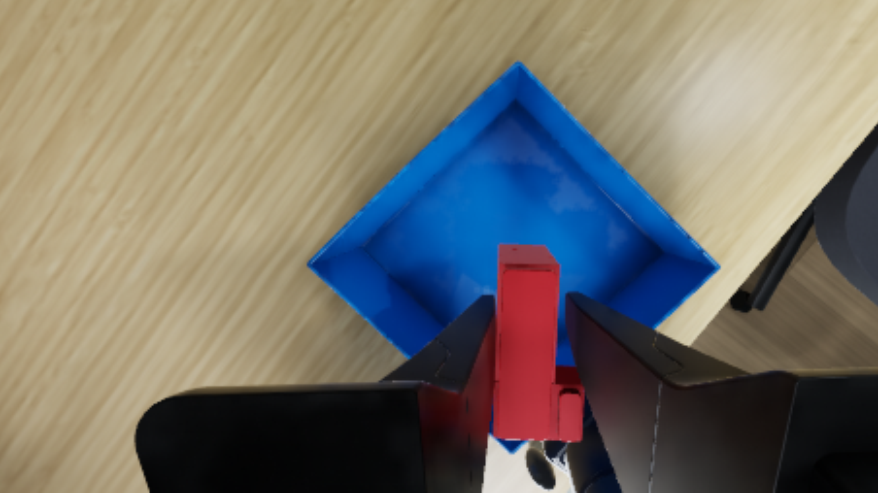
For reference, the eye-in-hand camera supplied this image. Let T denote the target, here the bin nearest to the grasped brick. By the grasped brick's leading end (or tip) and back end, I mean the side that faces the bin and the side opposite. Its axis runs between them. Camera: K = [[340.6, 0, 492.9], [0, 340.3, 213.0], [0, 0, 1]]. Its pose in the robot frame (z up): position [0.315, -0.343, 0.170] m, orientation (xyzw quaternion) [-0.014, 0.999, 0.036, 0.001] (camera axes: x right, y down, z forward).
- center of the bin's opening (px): (513, 265)
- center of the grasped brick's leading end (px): (519, 312)
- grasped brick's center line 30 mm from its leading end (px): (526, 356)
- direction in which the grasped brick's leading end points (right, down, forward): [0.01, -0.09, 1.00]

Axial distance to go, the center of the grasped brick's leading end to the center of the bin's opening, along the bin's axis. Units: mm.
Hard to tell from nearly end-on: probably 4 to 18 mm. A side view would help.
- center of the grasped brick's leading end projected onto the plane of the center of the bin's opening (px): (517, 302)

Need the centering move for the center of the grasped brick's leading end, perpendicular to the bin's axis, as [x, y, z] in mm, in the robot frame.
[1.7, -14.1, 0.0]

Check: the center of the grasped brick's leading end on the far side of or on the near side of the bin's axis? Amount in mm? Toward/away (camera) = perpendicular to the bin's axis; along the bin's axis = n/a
far side, 14.1 mm

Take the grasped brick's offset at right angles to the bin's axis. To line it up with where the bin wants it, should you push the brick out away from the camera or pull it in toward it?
Pull in

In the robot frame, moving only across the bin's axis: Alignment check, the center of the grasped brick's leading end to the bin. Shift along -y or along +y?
-y

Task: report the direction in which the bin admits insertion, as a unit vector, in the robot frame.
[0.00, 0.00, -1.00]

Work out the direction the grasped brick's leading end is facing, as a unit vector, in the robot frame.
[-0.01, -0.01, -1.00]

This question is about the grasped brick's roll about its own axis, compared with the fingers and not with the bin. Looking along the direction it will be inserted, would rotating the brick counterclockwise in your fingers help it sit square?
Yes

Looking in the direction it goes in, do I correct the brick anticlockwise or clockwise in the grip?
anticlockwise
